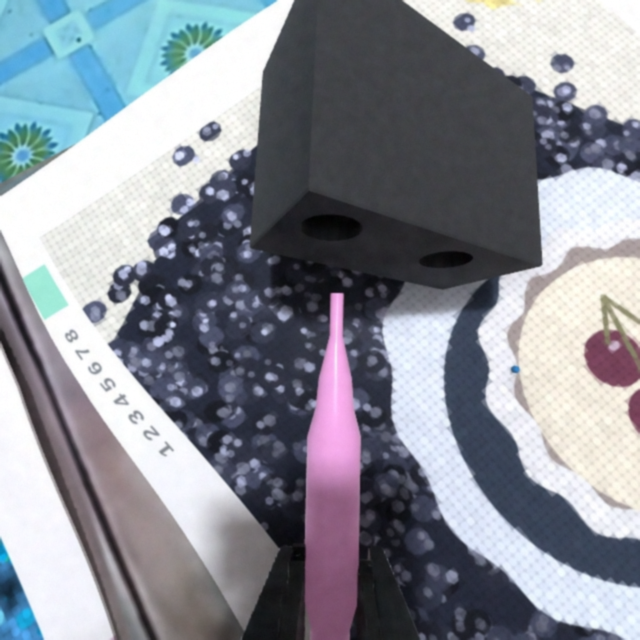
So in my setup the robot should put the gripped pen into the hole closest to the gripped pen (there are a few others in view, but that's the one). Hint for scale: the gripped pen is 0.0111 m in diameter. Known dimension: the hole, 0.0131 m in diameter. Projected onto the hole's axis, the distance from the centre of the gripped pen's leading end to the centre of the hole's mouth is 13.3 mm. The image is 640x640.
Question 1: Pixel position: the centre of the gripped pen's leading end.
[337, 293]
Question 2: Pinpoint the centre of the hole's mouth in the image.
[331, 228]
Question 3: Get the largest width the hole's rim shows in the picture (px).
62 px
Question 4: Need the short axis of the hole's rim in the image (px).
26 px
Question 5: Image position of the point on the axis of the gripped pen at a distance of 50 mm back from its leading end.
[332, 534]
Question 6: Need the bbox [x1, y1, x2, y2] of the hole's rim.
[299, 214, 362, 240]
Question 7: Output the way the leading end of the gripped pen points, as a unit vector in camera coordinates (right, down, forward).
[0.02, -1.00, 0.05]
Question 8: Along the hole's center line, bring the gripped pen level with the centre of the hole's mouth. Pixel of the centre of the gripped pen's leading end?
[339, 234]
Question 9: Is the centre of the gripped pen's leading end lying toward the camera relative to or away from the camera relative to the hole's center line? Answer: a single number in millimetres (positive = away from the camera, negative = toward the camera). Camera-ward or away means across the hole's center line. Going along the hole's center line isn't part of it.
3.1
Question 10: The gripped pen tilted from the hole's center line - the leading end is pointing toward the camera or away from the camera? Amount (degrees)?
toward, 6°
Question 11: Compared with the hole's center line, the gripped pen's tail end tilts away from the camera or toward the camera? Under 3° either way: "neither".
away
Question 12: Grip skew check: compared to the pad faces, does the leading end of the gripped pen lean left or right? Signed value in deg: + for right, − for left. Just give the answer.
0
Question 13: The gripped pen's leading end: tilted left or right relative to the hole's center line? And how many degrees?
left, 1°
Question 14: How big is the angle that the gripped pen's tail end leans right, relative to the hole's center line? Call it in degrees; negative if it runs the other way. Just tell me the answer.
1
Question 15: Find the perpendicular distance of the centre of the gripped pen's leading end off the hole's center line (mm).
3.5 mm
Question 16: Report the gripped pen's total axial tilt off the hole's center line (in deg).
6°
